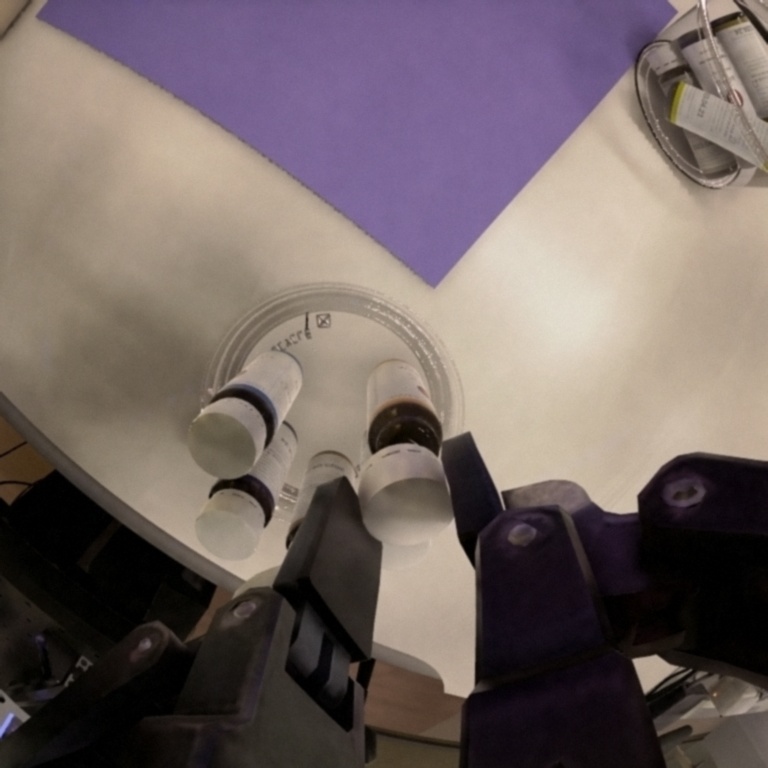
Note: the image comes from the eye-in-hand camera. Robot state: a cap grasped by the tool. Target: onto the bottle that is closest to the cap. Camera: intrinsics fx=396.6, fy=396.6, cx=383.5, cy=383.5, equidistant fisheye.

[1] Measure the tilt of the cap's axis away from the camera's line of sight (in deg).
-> 39°

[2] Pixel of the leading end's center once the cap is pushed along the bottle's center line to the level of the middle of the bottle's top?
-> [396, 445]

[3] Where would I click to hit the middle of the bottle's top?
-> [408, 452]

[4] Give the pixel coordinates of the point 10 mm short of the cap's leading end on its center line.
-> [408, 504]

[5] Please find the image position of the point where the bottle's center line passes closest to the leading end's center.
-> [415, 484]

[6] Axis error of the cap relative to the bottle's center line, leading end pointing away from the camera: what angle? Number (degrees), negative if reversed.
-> -9

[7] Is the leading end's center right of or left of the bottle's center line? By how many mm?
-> left, 3.1 mm

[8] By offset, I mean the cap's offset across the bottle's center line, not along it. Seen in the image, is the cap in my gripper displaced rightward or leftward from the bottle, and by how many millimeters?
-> Leftward, 3.1 mm

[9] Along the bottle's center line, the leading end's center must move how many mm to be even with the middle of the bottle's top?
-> 18.4 mm

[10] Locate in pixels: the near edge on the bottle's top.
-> [403, 423]

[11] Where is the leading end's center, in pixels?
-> [401, 477]

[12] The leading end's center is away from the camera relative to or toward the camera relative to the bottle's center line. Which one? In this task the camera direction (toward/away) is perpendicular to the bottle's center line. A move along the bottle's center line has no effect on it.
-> toward

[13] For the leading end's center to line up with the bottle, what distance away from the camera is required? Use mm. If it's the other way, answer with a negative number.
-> 2.7

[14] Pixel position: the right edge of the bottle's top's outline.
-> [439, 446]

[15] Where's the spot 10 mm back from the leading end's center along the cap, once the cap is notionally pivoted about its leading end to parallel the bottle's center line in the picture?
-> [404, 499]
